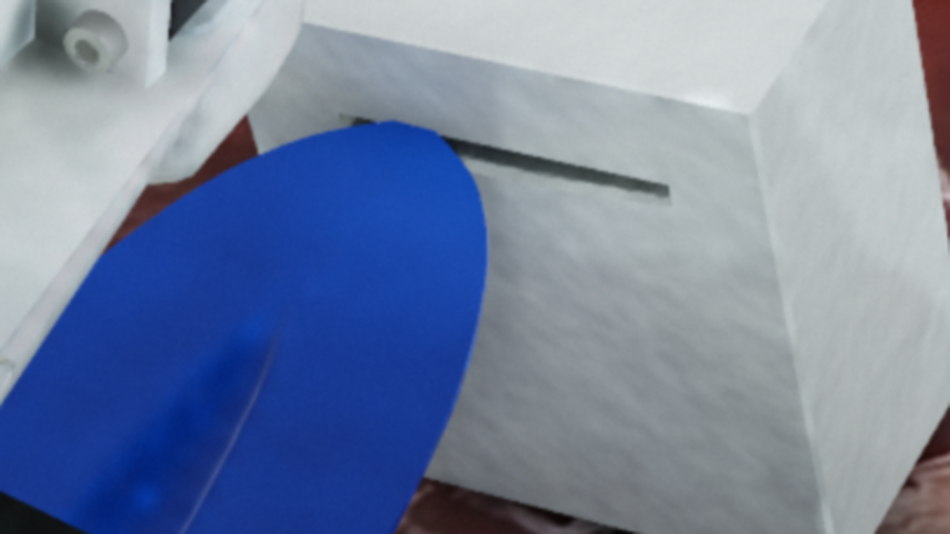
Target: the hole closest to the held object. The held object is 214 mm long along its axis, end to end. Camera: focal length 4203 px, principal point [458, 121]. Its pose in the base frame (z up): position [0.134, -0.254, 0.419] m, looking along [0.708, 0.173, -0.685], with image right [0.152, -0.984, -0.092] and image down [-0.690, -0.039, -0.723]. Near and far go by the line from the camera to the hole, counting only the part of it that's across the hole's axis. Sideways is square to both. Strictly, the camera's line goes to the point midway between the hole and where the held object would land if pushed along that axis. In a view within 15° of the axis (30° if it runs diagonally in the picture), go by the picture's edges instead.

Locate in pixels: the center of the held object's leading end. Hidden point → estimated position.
[414, 128]
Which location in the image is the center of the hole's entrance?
[503, 165]
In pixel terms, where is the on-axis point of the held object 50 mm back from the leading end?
[199, 425]
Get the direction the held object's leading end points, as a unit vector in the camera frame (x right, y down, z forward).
[0.49, -0.68, 0.55]
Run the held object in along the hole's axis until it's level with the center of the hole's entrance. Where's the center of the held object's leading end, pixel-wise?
[421, 120]
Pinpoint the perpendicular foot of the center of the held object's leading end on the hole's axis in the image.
[497, 173]
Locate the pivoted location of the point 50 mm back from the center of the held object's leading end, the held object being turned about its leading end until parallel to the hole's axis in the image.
[205, 409]
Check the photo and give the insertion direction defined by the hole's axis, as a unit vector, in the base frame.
[0.94, -0.33, 0.00]
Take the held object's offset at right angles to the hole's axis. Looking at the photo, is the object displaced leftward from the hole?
Yes
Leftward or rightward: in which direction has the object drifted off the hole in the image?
Leftward
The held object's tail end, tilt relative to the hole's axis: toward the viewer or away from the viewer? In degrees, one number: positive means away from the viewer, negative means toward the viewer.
+4
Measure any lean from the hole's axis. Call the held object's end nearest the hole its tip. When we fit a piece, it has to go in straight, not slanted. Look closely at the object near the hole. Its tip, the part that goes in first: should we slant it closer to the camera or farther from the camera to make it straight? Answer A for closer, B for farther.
B
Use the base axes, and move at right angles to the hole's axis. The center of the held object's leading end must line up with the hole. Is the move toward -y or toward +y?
-y
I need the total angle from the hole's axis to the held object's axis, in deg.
4°
